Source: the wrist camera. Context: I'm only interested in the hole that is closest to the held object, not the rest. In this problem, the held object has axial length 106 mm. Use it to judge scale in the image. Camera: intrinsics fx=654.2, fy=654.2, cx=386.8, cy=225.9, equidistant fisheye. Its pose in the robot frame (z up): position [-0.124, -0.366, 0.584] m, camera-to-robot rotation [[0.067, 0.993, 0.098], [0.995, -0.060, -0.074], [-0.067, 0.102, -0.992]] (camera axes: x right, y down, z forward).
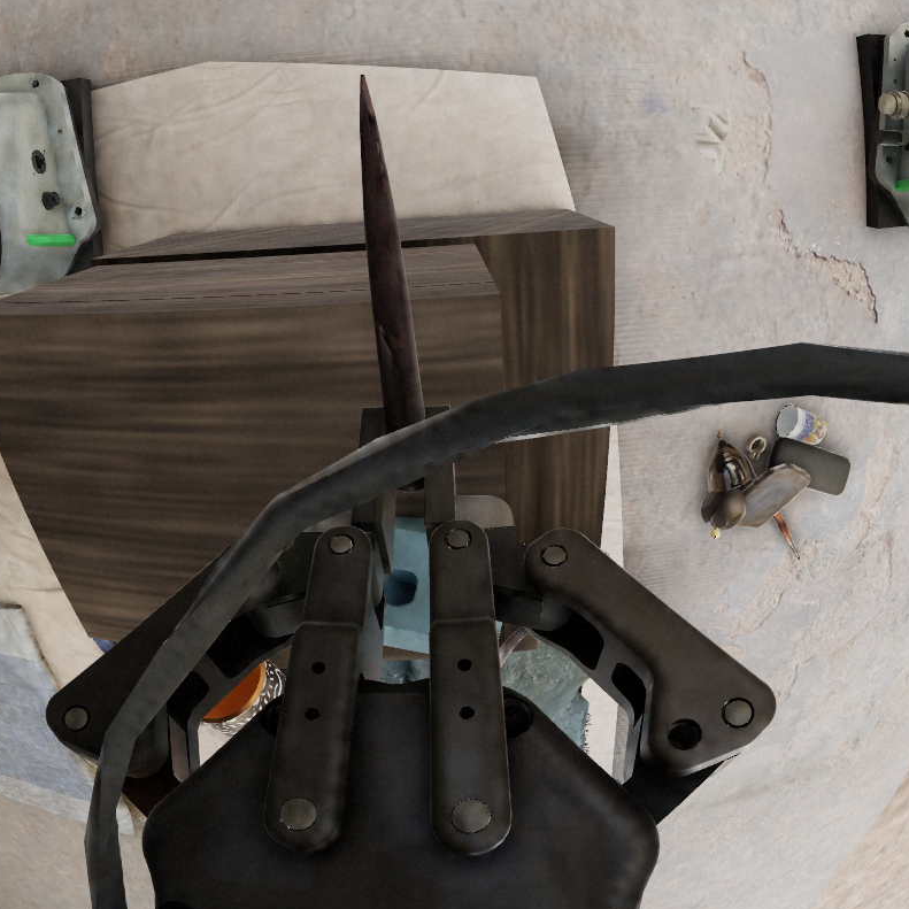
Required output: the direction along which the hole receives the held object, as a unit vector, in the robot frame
[0.87, 0.00, -0.50]

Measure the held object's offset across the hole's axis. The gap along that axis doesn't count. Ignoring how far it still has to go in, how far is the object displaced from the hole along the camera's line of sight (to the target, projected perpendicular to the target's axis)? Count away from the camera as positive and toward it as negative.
-2 mm

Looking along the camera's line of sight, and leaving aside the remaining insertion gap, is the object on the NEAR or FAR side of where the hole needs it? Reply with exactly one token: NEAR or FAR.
NEAR

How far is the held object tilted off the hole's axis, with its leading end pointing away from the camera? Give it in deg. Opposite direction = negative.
-9

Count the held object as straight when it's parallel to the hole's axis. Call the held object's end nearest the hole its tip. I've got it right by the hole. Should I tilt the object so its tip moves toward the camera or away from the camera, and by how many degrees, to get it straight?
Tip away from the camera, 9°
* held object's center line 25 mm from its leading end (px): [404, 410]
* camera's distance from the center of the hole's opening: 24.9 cm
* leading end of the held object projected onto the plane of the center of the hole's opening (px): [426, 587]

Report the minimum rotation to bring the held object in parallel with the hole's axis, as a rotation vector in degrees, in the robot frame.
[-1, 9, -1]
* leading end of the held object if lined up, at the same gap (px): [374, 476]

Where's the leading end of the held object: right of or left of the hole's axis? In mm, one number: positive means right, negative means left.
+10

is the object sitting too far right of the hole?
yes
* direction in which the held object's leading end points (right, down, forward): [0.11, 0.89, 0.44]
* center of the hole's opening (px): [397, 586]
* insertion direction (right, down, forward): [0.09, 0.81, 0.58]
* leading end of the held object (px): [412, 477]
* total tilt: 9 deg
